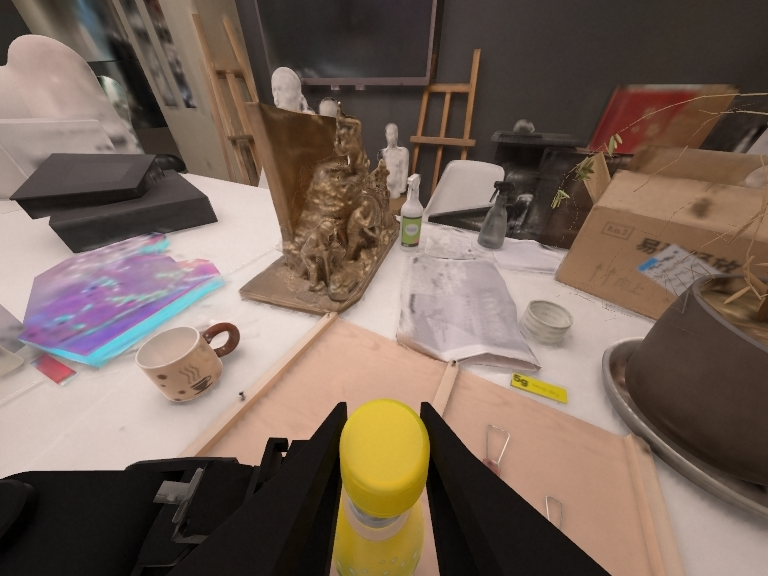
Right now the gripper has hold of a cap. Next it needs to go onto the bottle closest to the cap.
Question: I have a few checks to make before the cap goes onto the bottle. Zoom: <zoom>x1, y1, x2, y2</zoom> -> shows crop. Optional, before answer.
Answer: <zoom>280, 386, 470, 576</zoom>
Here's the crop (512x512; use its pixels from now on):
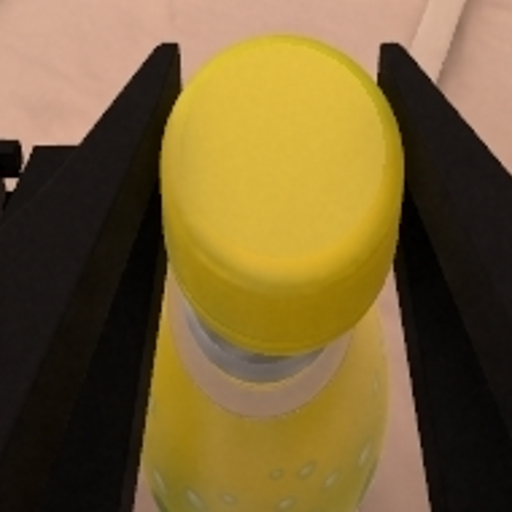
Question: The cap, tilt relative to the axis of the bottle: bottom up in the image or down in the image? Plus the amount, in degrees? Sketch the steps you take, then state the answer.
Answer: Bottom at (280, 207)
10 mm back along its center line: (281, 170)
If it were straight, that would be at (281, 179)
The difference has a component of 9.8 px up in the image
At about 8.94 px/mm, that's 9.8 / 8.94 = 1.1 mm
Its rear end leans asin(1.1 / 10) = 6° that way, so its bottom points down in the image
So: 6 deg down
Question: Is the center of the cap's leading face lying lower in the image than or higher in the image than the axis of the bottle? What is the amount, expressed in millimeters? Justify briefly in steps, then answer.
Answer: Bottom at (280, 207), bottle at (262, 254)
Gap along the axis ≈ 21.4 mm
Pushed straight on, it lands at (279, 254)
Its miss has a component of 0.1 px up in the image
Scale that way ≈ 7.92 px/mm
Offset = 0.1 / 7.92 = 0.0 mm
So: 0.0 mm
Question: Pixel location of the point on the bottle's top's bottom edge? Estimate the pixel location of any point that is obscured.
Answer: (260, 366)
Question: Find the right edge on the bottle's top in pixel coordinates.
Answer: (344, 255)
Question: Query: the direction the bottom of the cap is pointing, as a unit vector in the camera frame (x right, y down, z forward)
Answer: [-0.01, 0.85, 0.53]
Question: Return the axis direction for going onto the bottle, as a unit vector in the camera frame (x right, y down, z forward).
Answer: [-0.01, 0.79, 0.62]
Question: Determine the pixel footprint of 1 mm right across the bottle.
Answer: 6.4
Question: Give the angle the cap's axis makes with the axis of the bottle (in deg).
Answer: 6
